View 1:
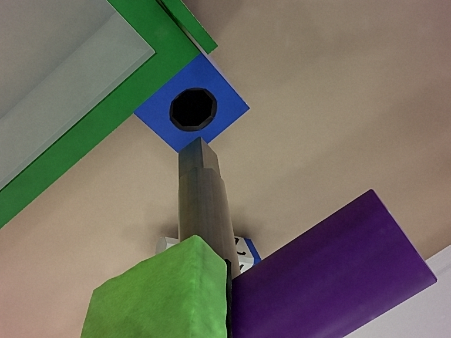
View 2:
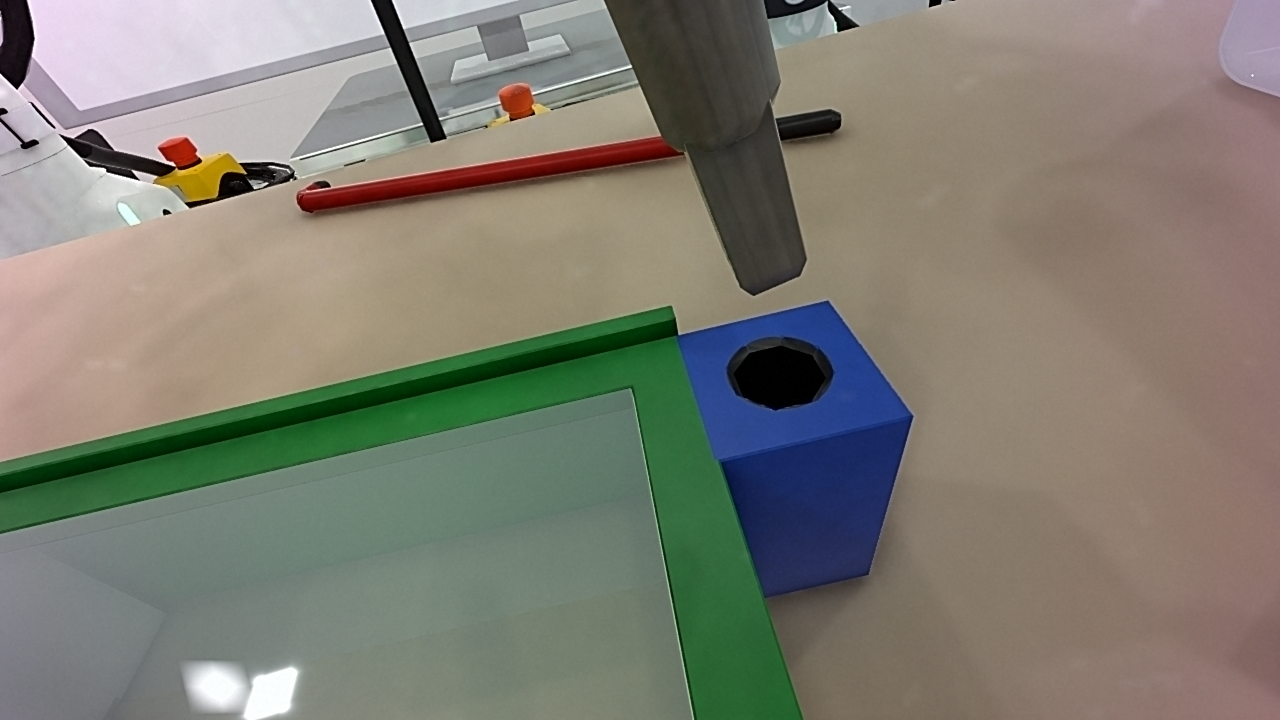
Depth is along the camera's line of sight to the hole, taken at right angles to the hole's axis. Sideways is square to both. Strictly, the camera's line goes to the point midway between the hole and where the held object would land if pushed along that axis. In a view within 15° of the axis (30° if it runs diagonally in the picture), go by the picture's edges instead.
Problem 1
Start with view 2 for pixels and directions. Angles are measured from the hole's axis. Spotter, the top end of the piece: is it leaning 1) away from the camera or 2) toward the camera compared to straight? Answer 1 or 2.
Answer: 2
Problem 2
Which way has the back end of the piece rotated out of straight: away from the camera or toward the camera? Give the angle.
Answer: Toward the camera, 10°
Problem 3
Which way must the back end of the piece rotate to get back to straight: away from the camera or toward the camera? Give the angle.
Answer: Away from the camera, 10°
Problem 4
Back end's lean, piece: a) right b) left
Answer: b
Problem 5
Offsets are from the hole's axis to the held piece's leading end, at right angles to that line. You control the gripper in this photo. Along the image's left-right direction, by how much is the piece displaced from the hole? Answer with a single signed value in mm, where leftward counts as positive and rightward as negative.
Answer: +1.3 mm
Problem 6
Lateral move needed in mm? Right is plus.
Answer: 1.3 mm
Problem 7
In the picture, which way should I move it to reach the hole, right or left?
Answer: right
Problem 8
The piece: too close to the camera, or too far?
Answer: Too close
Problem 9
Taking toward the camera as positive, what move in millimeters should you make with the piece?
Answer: -4.8 mm
